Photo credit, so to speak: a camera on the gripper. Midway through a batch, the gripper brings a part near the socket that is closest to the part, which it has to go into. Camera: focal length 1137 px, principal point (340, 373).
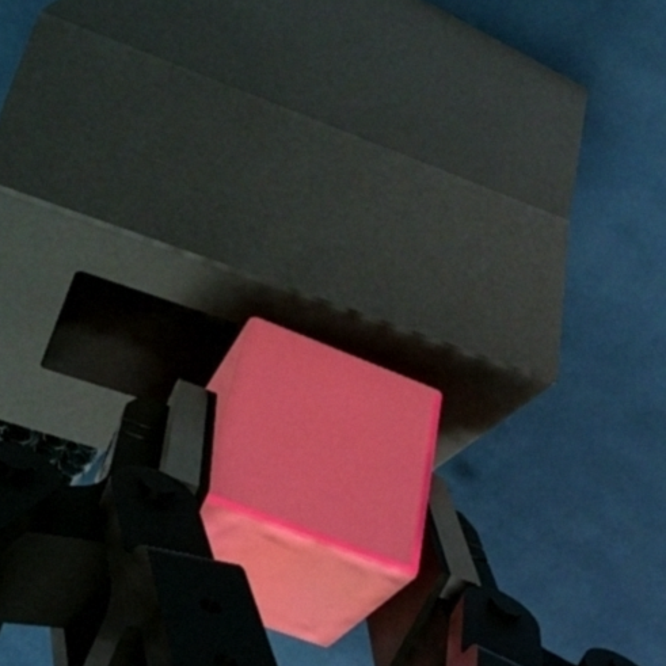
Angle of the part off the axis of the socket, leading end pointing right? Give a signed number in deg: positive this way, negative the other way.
2
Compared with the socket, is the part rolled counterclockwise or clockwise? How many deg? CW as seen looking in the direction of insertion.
0°
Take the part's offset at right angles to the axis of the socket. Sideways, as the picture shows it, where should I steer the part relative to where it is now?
Further left
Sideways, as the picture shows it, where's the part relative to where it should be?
Too far right
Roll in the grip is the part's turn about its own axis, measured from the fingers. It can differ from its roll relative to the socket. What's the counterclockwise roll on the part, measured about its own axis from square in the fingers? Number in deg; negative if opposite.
-1
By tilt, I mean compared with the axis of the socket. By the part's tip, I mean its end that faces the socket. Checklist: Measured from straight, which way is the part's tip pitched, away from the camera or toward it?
The tip is pitched 8° away from the camera.
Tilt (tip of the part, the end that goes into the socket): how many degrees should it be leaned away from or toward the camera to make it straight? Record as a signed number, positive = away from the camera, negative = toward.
-8°
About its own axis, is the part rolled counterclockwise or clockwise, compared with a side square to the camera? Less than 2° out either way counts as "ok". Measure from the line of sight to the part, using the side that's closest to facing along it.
Clockwise
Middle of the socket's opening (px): (164, 357)
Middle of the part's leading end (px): (310, 402)
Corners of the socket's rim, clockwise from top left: (76, 269), (305, 346), (235, 428), (39, 367)
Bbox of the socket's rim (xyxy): [39, 269, 305, 428]
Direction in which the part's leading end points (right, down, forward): [0.16, -0.79, 0.59]
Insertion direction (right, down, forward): [0.15, -0.87, 0.47]
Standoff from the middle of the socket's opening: 3.6 mm
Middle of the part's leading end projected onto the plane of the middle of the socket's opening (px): (313, 384)
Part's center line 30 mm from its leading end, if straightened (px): (280, 560)
